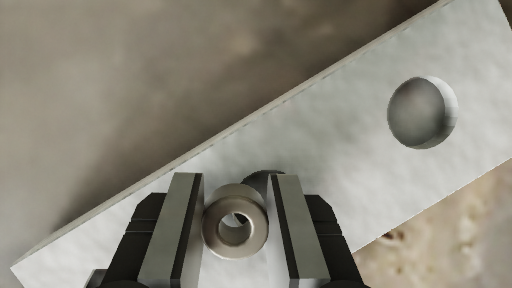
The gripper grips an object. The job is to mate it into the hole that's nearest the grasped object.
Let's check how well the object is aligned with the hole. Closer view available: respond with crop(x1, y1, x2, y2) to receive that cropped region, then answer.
crop(130, 68, 350, 288)
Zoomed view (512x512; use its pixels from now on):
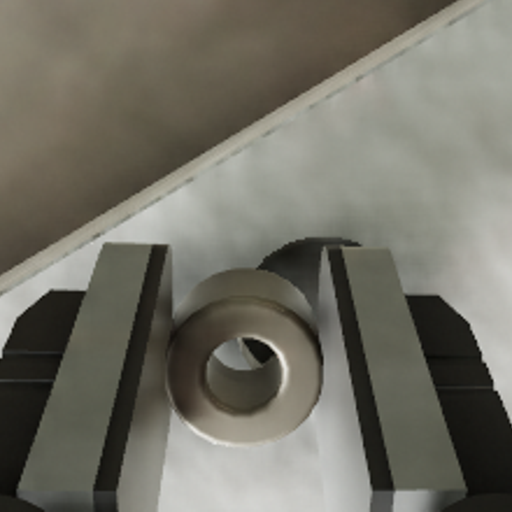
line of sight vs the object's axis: 22°
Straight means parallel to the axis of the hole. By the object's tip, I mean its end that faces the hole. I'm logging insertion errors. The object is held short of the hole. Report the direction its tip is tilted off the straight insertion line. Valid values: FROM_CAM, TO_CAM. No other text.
TO_CAM
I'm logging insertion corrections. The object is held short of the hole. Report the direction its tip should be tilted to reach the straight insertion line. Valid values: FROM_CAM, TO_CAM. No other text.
FROM_CAM
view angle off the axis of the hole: 18°
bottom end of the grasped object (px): (244, 336)
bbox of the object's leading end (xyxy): [171, 266, 317, 403]
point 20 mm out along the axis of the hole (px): (344, 381)
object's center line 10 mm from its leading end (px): (244, 372)
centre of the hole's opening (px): (322, 320)
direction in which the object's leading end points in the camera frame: [-0.05, -0.21, 0.98]
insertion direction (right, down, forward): [-0.07, -0.13, 0.99]
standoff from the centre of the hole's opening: 2 mm
